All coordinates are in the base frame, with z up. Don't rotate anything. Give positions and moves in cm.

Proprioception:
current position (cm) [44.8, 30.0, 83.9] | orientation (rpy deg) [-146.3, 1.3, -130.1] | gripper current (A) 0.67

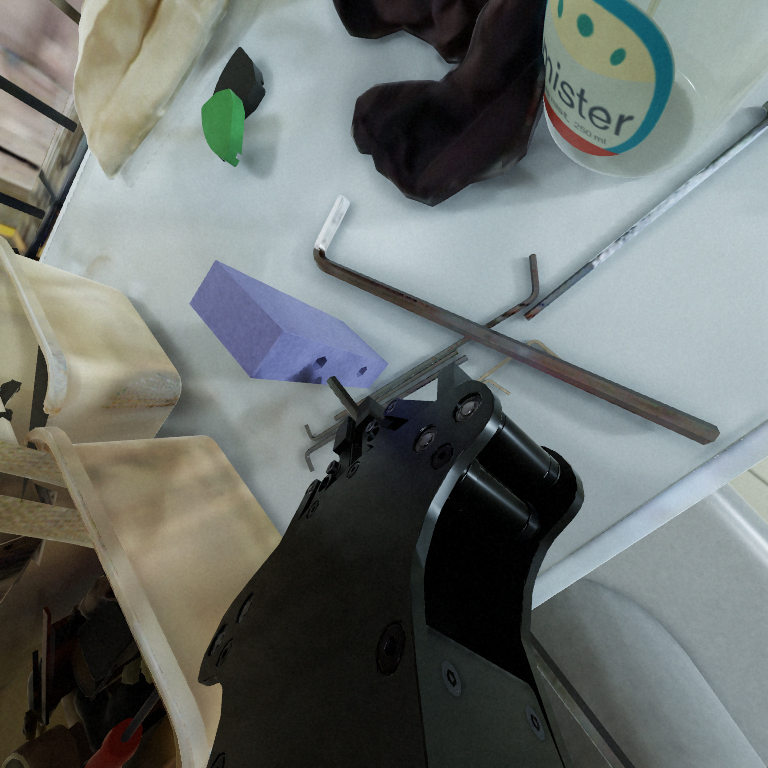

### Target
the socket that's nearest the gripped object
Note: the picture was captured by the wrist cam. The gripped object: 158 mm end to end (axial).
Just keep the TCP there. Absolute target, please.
[44.8, 30.0, 83.9]
